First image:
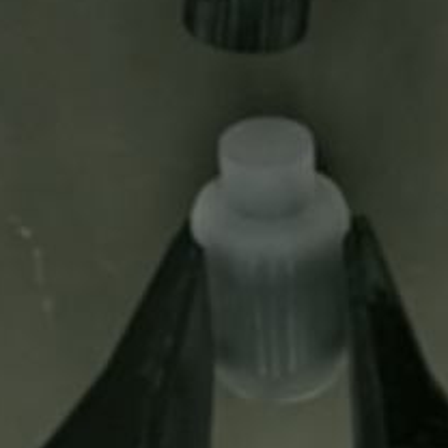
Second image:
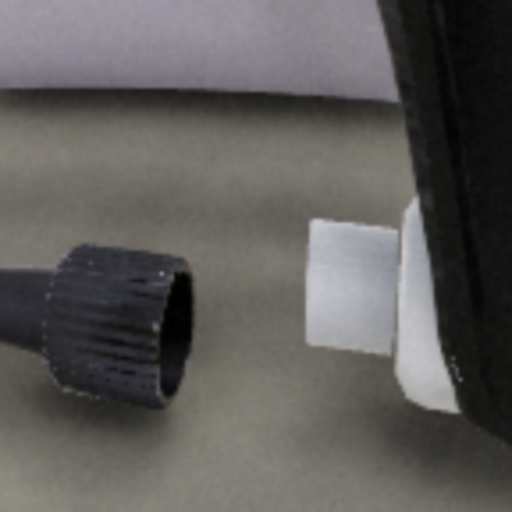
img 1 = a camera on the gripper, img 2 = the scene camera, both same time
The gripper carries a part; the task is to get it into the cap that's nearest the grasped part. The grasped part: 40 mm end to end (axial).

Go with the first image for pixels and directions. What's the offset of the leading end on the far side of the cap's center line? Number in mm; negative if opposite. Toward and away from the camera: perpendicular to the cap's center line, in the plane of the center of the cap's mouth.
-6
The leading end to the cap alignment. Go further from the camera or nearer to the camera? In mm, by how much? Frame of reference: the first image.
6 mm further
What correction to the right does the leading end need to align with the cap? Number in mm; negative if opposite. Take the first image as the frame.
-4
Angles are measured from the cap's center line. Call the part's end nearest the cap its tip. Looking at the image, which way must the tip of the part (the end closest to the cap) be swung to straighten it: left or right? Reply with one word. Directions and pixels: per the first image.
right
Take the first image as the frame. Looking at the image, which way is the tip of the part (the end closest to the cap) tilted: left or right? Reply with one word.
left
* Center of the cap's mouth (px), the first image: (244, 28)
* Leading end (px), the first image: (265, 142)
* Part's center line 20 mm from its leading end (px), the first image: (272, 261)
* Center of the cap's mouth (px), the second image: (176, 334)
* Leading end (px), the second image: (309, 281)
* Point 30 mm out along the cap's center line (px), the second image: (477, 401)
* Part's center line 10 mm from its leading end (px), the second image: (413, 295)
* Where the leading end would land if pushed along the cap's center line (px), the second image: (183, 258)
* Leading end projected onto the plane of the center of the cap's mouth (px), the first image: (275, 55)
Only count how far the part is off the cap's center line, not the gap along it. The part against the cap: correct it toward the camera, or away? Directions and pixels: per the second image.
away
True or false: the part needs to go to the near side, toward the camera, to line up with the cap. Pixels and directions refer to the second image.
False
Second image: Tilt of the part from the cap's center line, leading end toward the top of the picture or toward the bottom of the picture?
Down
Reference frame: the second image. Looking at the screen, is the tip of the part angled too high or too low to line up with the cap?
Too low
